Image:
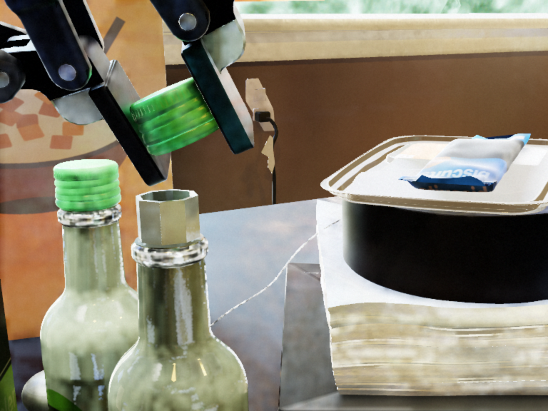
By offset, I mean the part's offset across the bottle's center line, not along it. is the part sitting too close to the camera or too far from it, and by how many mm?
too close to the camera, 6 mm

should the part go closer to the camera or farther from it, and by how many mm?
farther from the camera, 6 mm

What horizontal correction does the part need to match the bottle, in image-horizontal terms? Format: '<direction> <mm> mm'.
left 8 mm

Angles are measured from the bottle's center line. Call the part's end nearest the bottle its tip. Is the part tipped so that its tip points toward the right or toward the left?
Its tip points toward the right.

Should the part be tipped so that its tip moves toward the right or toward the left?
Its tip should move toward the left.
